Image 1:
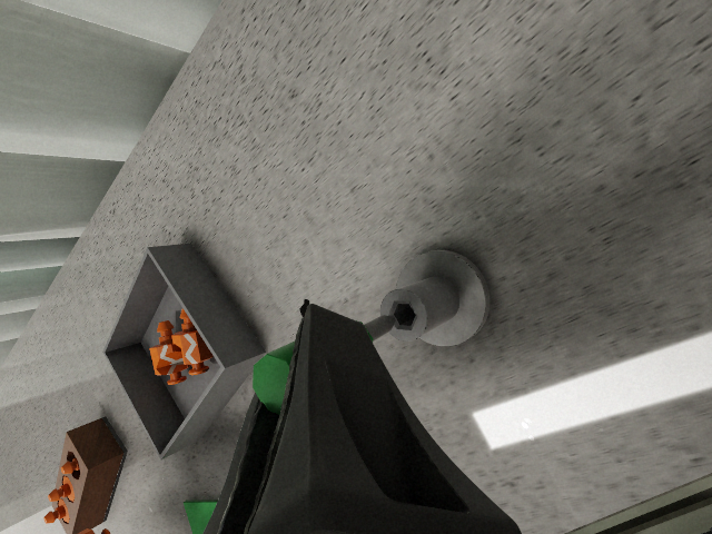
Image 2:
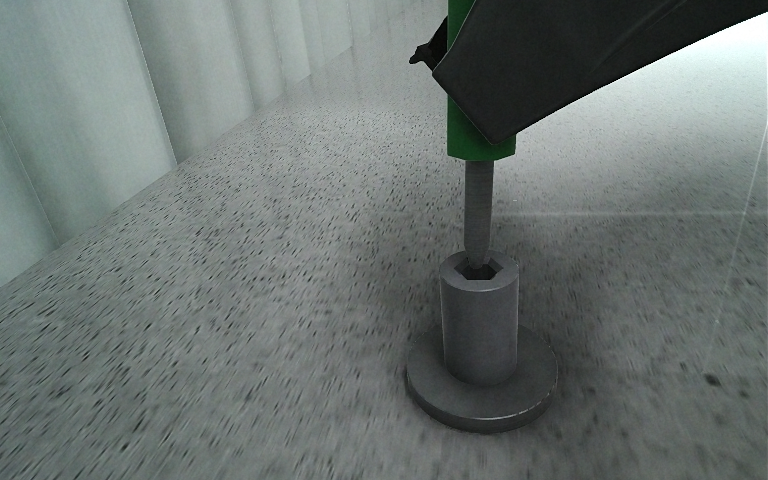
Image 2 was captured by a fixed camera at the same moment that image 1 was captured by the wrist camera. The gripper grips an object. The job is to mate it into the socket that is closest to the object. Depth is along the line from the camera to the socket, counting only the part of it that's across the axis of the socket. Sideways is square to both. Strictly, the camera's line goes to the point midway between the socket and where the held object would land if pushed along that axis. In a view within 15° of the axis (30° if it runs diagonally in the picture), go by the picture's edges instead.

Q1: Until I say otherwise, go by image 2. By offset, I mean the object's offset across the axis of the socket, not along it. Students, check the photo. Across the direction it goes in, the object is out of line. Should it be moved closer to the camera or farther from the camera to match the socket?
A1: Farther
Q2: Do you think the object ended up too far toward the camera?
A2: Yes
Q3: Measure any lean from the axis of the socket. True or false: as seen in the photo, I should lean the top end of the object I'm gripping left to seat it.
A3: True
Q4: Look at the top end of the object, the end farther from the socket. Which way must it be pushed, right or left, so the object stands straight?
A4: Left
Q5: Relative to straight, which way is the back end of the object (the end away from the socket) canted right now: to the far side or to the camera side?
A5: Far side
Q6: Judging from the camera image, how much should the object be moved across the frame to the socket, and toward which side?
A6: 0.6 mm toward the right
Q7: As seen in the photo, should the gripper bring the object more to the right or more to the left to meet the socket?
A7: It should bring it more to the right.
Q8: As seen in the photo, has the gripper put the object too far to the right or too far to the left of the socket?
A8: It has put it too far to the left.
